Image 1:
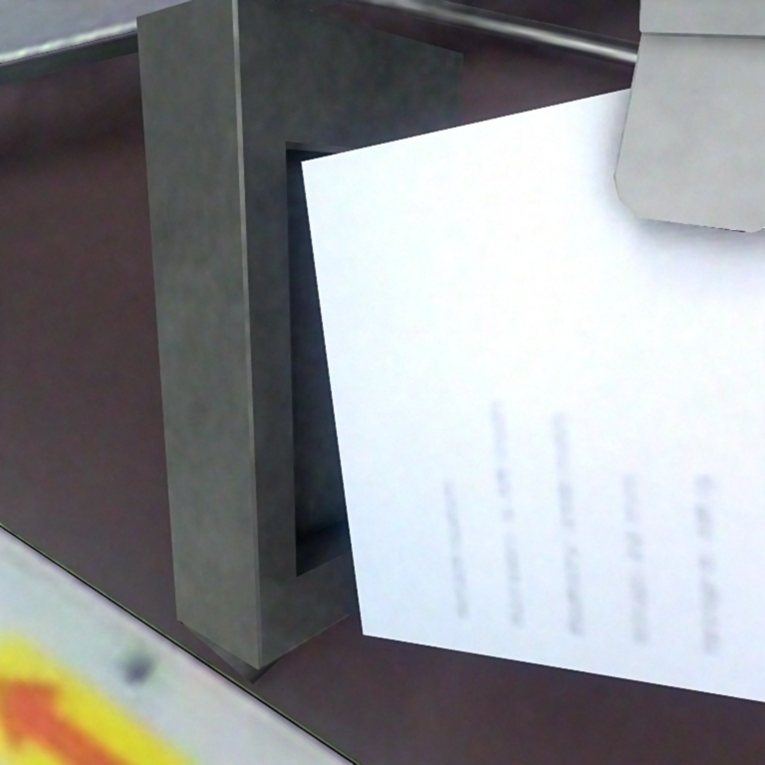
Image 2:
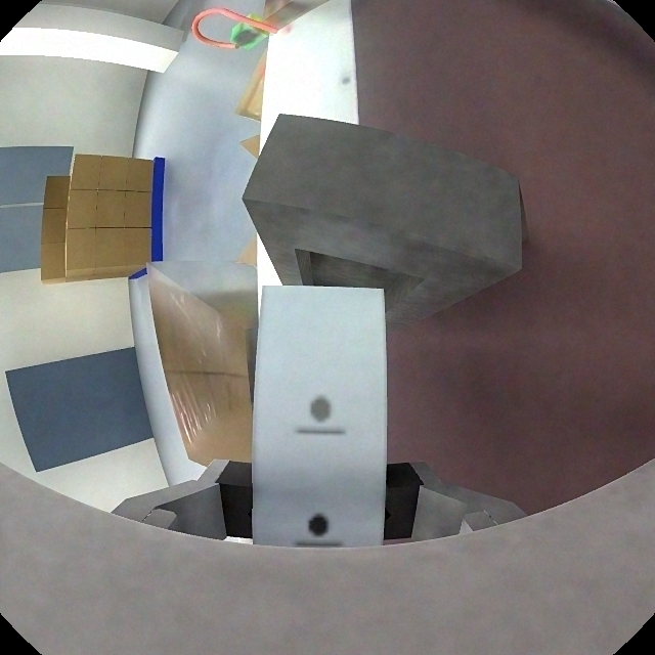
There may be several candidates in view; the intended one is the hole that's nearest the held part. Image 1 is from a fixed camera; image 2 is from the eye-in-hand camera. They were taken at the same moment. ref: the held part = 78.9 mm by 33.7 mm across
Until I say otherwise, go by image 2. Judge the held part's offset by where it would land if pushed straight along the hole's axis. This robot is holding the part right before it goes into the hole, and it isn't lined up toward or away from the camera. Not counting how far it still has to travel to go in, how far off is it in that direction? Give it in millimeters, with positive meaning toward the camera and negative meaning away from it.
-3 mm
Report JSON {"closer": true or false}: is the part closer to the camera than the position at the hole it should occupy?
{"closer": false}
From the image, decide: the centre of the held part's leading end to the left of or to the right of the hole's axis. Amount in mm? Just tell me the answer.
Left, 8 mm
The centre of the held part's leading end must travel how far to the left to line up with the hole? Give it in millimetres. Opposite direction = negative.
-8
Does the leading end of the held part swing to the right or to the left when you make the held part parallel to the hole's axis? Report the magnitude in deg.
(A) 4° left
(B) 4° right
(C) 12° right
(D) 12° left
C
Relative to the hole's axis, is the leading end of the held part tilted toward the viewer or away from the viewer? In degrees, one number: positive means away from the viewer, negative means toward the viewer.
9
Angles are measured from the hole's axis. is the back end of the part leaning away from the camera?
no
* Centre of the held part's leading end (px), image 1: (383, 389)
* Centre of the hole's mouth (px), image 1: (358, 359)
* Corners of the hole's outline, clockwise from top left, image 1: (285, 141), (417, 153), (411, 519), (296, 577)
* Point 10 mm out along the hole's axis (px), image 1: (396, 366)
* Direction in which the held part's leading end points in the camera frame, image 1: [-0.87, 0.03, 0.50]
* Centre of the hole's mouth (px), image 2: (347, 297)
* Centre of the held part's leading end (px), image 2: (321, 326)
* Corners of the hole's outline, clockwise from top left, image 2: (294, 248), (425, 278), (374, 322), (308, 307)
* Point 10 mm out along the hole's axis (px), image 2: (342, 321)
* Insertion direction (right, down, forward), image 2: [0.22, -0.97, 0.13]
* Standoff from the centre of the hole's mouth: 13 mm
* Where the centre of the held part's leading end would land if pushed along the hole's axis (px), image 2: (328, 294)
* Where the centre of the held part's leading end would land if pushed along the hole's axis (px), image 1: (331, 378)
